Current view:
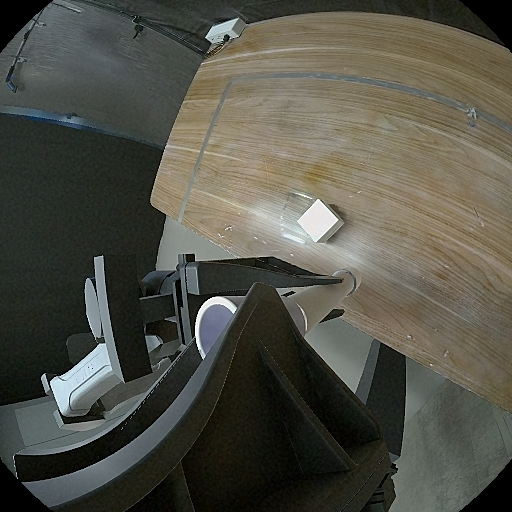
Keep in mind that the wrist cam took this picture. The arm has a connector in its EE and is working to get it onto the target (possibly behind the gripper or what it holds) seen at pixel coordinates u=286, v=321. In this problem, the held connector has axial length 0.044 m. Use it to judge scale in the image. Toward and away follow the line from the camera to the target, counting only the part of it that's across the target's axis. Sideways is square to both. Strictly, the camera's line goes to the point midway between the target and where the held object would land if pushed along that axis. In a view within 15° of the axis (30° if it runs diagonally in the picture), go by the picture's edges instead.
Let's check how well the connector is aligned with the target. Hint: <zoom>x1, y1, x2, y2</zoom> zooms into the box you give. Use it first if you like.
<zoom>210, 250, 360, 400</zoom>
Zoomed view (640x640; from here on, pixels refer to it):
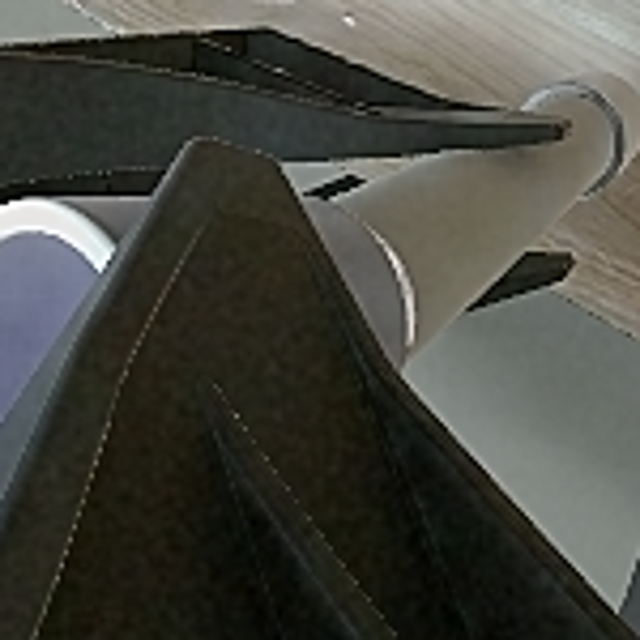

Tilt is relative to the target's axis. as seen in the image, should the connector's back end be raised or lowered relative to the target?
it should be lowered.
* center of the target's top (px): (324, 306)
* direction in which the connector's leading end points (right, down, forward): [0.65, 0.12, 0.75]
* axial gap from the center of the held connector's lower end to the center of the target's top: 8.3 mm
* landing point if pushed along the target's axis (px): (325, 303)
